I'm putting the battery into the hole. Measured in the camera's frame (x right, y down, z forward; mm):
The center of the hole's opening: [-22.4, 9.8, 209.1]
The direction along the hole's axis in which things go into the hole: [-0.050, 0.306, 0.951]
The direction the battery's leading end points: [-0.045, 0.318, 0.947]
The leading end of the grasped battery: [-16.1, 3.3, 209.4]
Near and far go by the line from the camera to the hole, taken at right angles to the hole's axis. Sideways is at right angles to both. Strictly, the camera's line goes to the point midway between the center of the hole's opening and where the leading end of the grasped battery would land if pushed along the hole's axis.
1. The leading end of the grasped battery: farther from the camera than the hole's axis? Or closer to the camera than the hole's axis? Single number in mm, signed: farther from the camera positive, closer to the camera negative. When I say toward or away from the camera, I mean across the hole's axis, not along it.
5.2
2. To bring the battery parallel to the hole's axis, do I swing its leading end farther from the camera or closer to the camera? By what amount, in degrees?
1° farther
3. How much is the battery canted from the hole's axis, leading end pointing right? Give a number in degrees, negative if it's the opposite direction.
0
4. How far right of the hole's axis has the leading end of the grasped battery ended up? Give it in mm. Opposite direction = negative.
7.1
